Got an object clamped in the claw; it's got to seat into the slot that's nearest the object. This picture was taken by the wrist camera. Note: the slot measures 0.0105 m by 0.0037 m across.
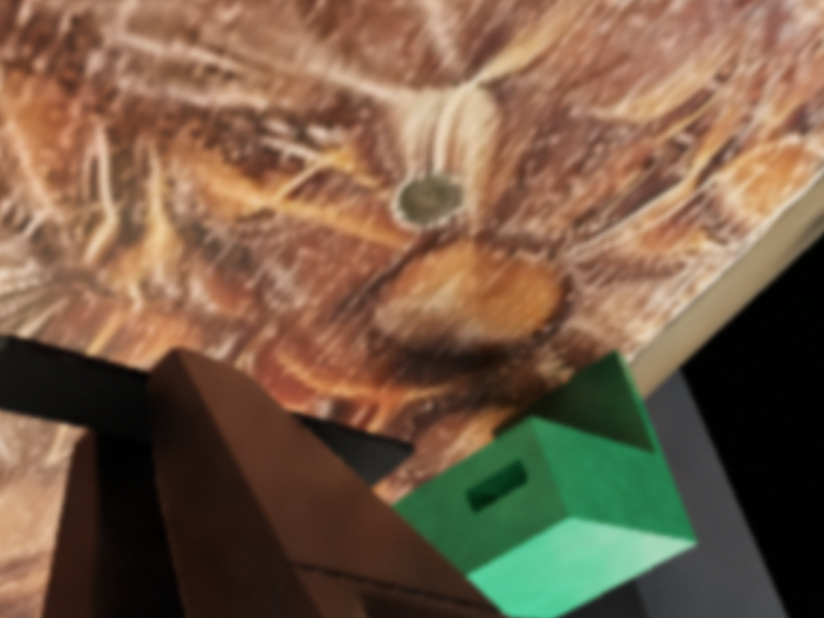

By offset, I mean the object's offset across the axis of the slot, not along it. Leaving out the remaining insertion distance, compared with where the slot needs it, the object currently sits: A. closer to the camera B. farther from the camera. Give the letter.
A

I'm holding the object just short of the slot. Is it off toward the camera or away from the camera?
It's off toward the camera.

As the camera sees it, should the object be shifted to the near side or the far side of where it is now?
the far side

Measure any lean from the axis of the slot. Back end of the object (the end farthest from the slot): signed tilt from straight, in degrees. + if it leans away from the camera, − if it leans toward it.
-2°

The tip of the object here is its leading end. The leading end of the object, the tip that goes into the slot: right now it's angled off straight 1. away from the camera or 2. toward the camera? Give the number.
1

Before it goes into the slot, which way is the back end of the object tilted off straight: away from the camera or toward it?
The back end is tilted 2° toward the camera.

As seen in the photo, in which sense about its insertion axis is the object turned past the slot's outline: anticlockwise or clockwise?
anticlockwise

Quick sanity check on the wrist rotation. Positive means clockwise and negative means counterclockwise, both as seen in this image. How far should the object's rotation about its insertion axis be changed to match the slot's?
8°
